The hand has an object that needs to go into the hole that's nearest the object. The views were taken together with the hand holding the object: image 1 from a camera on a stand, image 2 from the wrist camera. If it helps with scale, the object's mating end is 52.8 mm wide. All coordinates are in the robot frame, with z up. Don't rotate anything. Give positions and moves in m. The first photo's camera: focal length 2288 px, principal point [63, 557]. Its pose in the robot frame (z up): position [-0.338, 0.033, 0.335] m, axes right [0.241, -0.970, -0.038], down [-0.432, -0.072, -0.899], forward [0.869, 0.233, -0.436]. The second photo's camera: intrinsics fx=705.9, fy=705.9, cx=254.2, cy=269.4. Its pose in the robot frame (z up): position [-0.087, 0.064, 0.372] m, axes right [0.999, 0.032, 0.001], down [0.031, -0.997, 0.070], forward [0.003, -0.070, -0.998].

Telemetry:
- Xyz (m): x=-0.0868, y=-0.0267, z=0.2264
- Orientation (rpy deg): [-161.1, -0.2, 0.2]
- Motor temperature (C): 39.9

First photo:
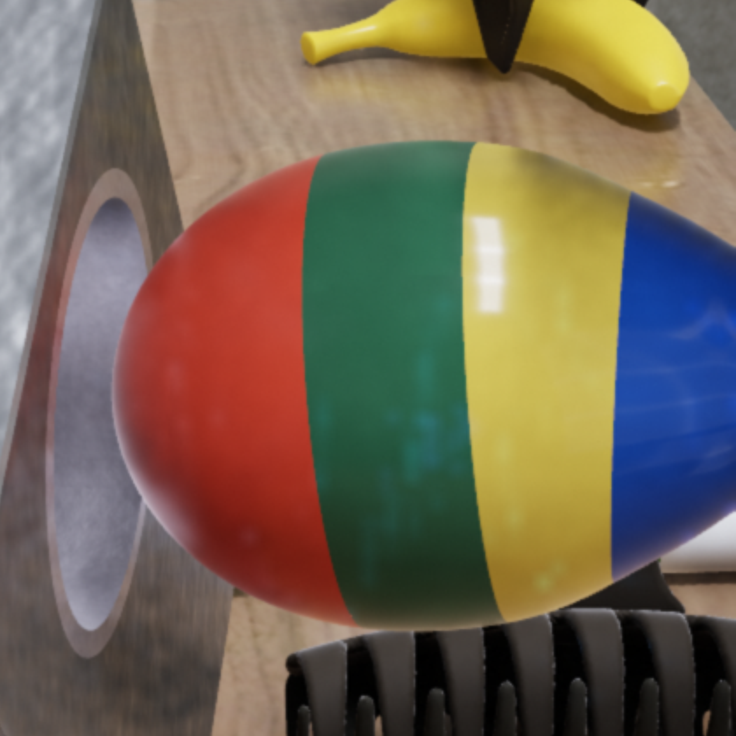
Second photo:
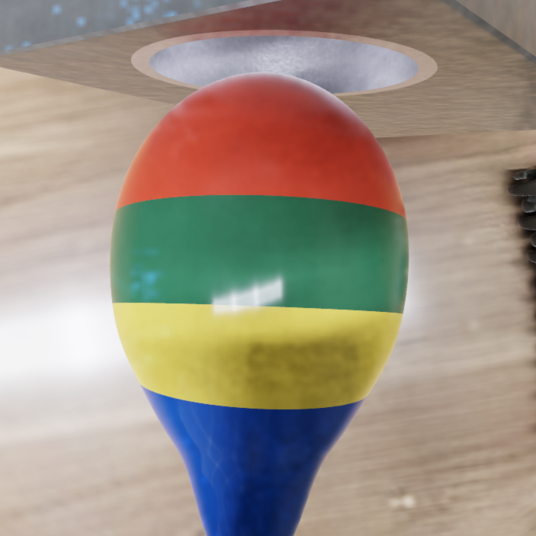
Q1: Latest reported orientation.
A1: [-161.1, -0.2, 0.2]
